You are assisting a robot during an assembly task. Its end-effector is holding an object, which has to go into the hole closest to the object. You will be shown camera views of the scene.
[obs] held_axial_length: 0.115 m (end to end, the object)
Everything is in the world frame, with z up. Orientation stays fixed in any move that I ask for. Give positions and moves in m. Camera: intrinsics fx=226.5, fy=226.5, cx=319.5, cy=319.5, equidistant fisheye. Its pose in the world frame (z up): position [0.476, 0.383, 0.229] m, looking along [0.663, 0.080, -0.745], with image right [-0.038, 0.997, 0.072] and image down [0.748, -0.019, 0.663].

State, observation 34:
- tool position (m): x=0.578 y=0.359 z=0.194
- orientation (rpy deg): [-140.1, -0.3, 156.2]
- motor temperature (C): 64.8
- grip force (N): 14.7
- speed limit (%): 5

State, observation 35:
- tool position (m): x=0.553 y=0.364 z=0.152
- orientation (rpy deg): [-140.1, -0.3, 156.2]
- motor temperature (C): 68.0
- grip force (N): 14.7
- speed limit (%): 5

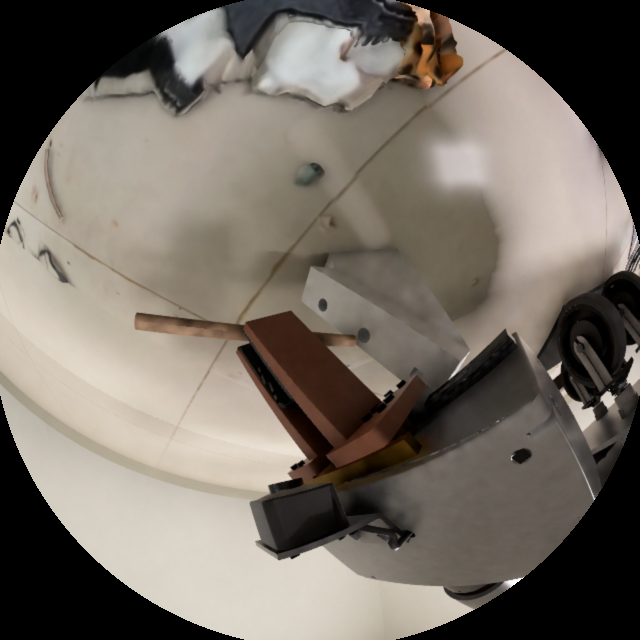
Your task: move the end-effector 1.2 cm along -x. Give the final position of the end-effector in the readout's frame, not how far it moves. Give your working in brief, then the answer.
Now at x=0.553 y=0.364 z=0.152
Move by x=-0.012 y=0.000 z=0.000
x: 0.553 - 0.012 = 0.541
y: 0.364 + 0.000 = 0.364
z: 0.152 + 0.000 = 0.152
Final answer: x=0.541 y=0.364 z=0.152
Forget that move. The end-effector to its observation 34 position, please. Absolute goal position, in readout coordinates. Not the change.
x=0.578 y=0.359 z=0.194
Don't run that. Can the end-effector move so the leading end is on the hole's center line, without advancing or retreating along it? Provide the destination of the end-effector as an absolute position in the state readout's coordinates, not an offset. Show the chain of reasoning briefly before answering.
Now at x=0.553 y=0.364 z=0.152
Move by x=-0.006 y=0.004 z=0.002
x: 0.553 - 0.006 = 0.547
y: 0.364 + 0.004 = 0.368
z: 0.152 + 0.002 = 0.154
Final answer: x=0.547 y=0.368 z=0.154
